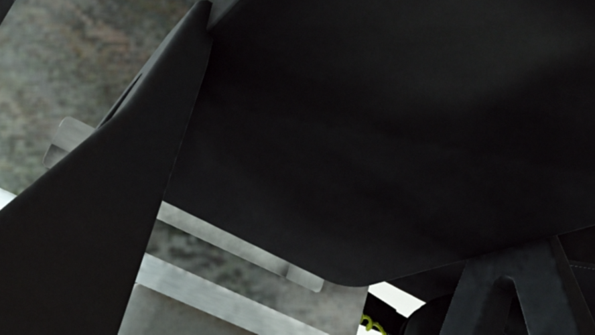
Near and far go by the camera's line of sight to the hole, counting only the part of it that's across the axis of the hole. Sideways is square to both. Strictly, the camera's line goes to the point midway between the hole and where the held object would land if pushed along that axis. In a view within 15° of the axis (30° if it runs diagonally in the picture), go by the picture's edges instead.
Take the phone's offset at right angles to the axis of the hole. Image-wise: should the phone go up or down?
Up

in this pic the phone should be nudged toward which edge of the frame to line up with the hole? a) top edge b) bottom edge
a

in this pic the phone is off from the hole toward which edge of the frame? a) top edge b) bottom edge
b

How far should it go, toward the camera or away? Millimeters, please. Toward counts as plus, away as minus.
+1 mm

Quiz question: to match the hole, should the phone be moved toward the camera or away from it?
Toward it

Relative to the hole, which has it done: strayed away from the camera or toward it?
away

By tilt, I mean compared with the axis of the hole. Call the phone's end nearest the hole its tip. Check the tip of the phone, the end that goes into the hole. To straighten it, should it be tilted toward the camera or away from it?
Away from it
